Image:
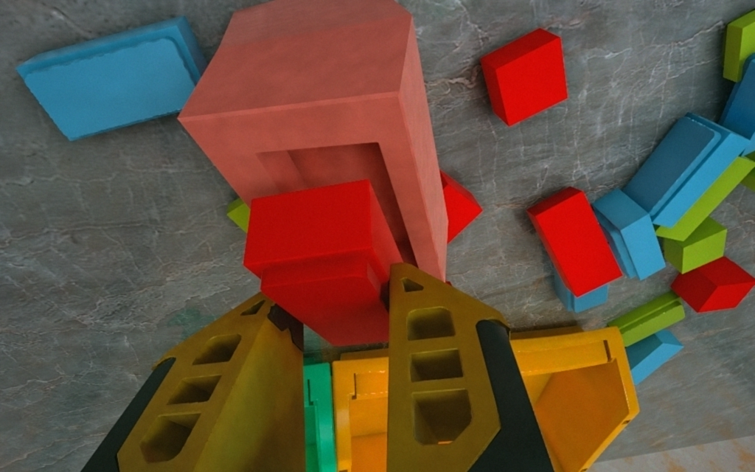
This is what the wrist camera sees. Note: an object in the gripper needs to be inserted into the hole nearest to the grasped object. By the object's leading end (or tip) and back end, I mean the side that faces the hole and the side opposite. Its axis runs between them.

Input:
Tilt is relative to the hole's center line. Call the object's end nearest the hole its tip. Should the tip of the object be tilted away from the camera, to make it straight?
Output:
Yes
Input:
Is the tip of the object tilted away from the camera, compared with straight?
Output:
No
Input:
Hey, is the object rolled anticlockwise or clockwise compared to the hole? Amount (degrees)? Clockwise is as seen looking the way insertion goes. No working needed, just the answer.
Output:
Clockwise, 1 deg
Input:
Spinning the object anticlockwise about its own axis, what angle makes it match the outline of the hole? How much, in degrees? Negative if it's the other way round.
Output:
+1
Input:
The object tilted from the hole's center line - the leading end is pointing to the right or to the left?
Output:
Left
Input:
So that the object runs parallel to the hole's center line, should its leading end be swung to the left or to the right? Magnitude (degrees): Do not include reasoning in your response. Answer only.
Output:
Right, 10 deg
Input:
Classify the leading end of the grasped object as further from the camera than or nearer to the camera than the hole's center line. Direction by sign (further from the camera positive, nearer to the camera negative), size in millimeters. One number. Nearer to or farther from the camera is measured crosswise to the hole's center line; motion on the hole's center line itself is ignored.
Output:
-3.7
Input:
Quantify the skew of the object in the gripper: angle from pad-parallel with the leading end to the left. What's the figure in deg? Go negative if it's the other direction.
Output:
0
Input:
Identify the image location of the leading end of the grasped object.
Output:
(345, 245)
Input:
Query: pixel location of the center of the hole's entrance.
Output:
(350, 221)
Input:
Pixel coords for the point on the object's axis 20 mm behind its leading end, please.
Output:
(345, 305)
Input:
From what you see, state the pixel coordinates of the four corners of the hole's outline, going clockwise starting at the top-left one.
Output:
(254, 152), (378, 141), (419, 270), (332, 270)
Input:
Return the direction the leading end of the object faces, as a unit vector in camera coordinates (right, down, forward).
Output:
[-0.04, -0.87, 0.49]
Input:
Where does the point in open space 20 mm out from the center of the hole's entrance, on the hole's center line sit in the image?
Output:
(339, 272)
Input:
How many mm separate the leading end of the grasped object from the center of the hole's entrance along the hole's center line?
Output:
12.0 mm
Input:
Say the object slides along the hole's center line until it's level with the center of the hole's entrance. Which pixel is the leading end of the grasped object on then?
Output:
(351, 215)
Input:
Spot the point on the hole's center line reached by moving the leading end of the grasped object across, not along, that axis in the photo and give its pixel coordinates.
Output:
(344, 251)
